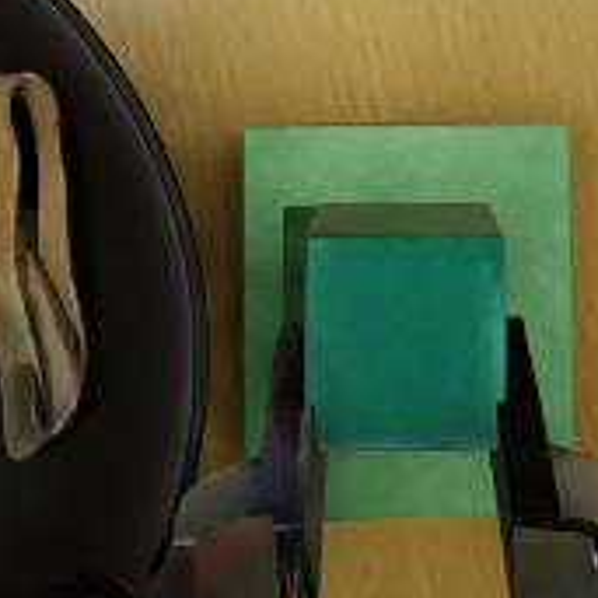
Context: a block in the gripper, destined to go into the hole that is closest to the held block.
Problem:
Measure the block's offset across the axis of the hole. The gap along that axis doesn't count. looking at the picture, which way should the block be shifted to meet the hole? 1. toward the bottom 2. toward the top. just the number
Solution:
1
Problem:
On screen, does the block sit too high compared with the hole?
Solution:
Yes
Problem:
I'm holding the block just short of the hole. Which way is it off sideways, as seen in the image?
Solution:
Right.
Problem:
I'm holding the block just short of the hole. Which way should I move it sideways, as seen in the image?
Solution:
Left.
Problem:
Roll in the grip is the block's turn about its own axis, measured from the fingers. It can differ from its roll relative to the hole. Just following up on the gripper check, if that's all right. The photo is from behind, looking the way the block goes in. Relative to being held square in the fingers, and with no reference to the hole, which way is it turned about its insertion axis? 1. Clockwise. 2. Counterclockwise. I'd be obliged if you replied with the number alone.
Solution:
1
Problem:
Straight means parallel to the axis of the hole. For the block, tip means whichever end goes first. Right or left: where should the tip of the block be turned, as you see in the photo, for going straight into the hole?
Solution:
left
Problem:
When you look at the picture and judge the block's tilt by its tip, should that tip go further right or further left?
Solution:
The tip should go further left.
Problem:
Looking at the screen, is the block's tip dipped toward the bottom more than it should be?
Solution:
No
